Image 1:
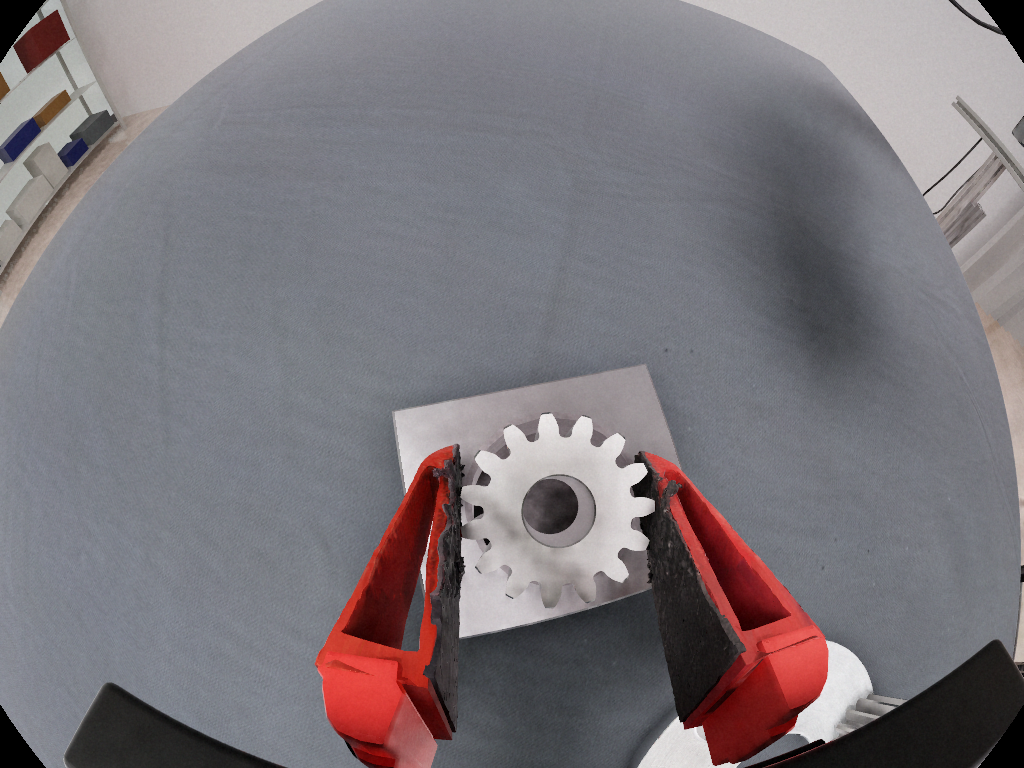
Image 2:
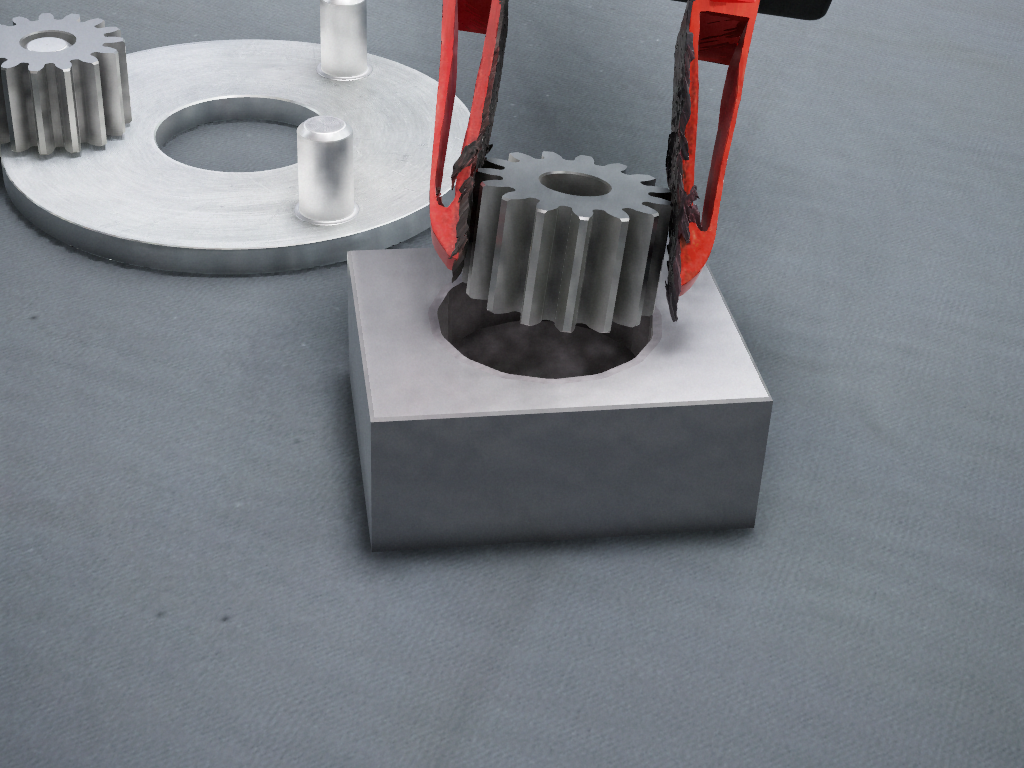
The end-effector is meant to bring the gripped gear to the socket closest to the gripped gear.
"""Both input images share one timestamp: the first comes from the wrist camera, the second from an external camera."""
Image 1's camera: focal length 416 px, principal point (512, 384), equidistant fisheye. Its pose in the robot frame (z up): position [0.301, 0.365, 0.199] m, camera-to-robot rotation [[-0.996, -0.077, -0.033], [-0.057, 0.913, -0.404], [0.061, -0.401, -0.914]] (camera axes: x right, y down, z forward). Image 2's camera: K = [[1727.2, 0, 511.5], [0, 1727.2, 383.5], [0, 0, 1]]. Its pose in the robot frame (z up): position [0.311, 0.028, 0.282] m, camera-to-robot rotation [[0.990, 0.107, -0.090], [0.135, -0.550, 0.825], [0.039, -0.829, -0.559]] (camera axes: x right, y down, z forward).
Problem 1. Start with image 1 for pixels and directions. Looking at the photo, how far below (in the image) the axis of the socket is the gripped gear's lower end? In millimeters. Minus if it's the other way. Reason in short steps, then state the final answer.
Leading end at (550, 506), socket at (555, 496)
Gap along the axis ≈ 4.4 mm
Pushed straight in, it lands at (548, 508)
Its miss has a component of 11.8 px down in the image
Scale that way ≈ 3.51 px/mm
Offset = 11.8 / 3.51 = 3.4 mm
So: 3.4
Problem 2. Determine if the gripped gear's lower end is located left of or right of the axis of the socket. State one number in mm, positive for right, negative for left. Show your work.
Leading end at (550, 506), socket at (555, 496)
Gap along the axis ≈ 4.4 mm
Pushed straight in, it lands at (548, 508)
Its miss has a component of 8.2 px left
Scale that way ≈ 3.54 px/mm
Offset = 8.2 / 3.54 = 2.3 mm
So: -2.3
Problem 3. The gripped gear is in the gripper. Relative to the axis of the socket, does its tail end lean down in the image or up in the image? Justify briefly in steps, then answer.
Leading end at (550, 506)
20 mm back along its center line: (556, 510)
If it were straight, that would be at (563, 495)
The difference has a component of 14.1 px down in the image
At about 4.43 px/mm, that's 14.1 / 4.43 = 3.2 mm
Its tail end leans asin(3.2 / 20) = 9° that way, so its leading end points up in the image
So: down
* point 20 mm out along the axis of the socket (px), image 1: (569, 484)
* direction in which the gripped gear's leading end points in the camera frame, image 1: [0.02, 0.25, 0.97]
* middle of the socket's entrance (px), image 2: (545, 318)
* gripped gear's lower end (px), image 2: (558, 293)
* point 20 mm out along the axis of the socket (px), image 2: (550, 237)
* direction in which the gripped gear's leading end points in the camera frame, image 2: [-0.13, 0.90, 0.42]
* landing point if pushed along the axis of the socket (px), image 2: (557, 311)
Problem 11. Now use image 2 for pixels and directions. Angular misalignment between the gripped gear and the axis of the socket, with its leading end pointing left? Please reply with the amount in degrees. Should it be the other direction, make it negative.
5
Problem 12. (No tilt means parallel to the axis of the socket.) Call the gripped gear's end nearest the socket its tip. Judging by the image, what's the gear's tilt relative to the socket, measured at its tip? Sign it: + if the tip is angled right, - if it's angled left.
-5°
